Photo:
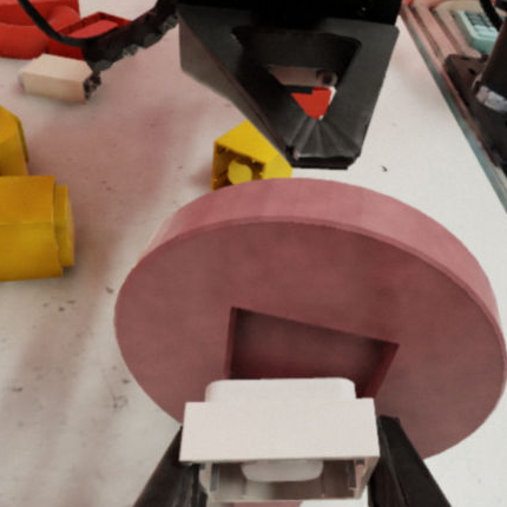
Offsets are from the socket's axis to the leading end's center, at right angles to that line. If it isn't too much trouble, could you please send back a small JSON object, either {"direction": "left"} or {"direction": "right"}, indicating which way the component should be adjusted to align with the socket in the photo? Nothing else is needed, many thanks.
{"direction": "right"}

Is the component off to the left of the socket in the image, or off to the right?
It's off to the left.

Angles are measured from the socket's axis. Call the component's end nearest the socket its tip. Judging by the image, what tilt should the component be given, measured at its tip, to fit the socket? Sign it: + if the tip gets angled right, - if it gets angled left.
11.0°

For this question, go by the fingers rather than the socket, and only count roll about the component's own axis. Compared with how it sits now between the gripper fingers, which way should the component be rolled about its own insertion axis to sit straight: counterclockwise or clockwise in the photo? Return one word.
clockwise

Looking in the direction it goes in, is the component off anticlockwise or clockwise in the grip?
anticlockwise

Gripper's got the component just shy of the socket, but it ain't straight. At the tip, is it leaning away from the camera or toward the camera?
Toward

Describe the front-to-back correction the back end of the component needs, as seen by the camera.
Leaning toward the camera

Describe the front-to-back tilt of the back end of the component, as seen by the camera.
Leaning away from the camera

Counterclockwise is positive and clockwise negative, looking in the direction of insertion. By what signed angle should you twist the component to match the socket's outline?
-8.6°
